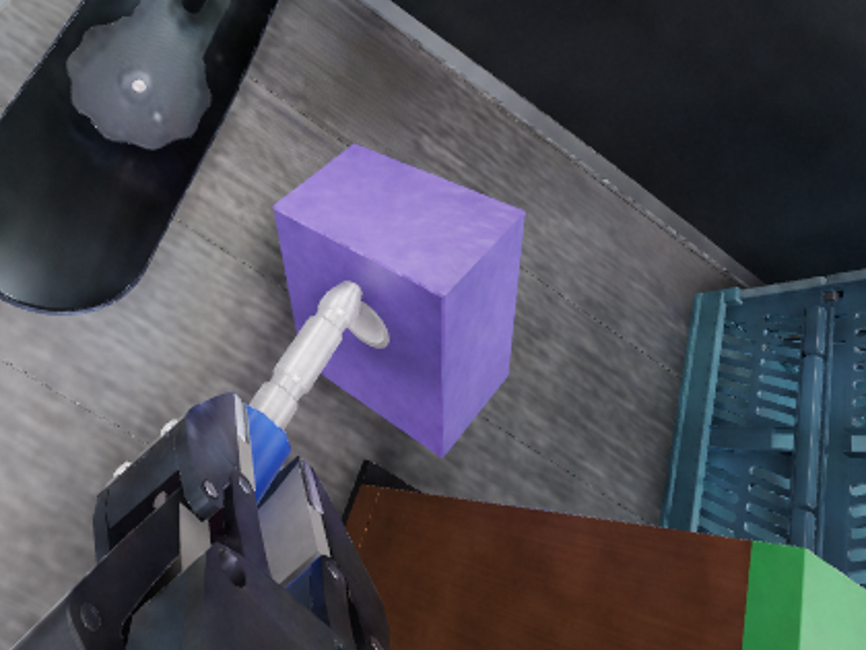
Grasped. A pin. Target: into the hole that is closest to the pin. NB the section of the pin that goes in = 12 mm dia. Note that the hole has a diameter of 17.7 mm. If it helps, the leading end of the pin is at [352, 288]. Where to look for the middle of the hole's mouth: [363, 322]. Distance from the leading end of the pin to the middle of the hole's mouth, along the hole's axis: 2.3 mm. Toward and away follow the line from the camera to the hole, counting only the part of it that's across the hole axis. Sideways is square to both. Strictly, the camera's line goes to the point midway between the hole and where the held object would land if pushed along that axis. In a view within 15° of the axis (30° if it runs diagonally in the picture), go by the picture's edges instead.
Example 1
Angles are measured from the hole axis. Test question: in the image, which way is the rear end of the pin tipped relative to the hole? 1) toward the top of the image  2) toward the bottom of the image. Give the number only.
2
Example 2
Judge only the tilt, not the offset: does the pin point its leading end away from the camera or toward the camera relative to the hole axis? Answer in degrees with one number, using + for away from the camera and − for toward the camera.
1
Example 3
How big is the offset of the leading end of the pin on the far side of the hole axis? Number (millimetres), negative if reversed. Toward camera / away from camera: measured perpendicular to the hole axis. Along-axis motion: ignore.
-15
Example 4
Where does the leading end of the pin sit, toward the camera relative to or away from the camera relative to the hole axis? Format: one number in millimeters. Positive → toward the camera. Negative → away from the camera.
15
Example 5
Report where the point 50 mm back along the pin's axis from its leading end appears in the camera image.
[268, 413]
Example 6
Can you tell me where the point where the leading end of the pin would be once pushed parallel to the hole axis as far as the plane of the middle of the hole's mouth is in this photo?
[357, 283]
